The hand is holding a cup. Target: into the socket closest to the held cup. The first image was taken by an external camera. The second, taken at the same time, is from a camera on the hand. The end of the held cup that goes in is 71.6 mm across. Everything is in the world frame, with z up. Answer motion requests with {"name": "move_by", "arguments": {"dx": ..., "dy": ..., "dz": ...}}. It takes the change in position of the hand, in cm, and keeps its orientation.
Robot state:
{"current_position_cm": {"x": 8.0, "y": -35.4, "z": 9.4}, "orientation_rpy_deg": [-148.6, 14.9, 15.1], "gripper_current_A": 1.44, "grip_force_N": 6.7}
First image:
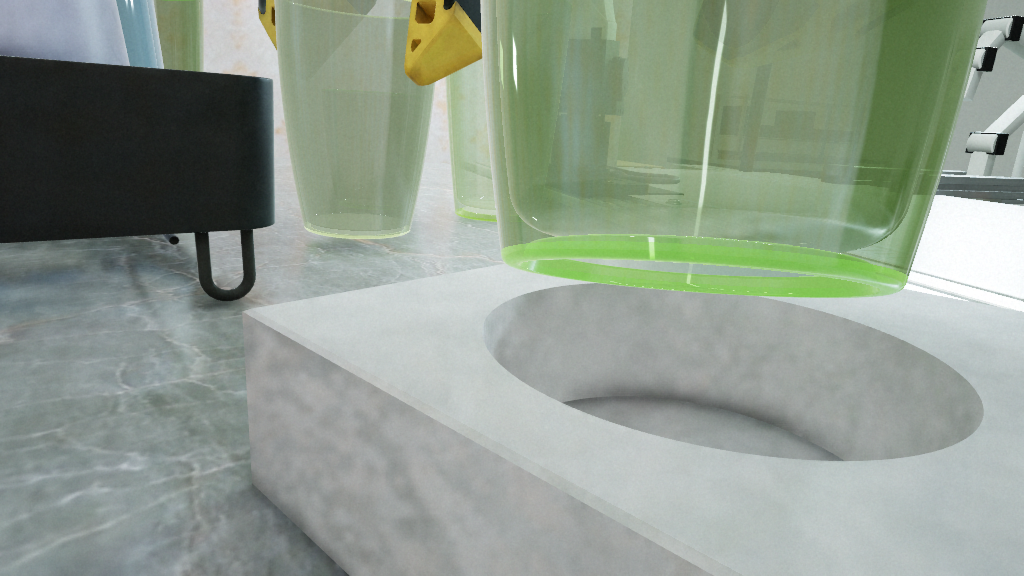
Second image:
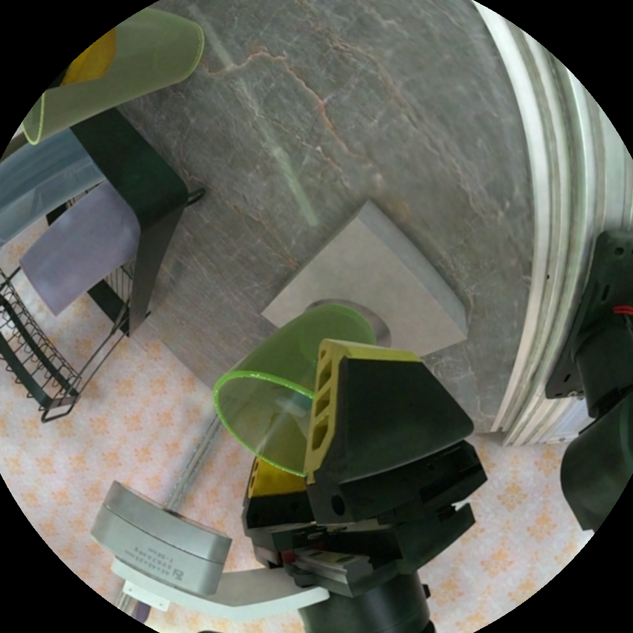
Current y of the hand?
-35.4 cm
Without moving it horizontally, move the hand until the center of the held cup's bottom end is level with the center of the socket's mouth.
{"name": "move_by", "arguments": {"dx": 0.0, "dy": 0.0, "dz": -0.9}}
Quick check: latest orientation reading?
[-148.6, 14.9, 15.1]
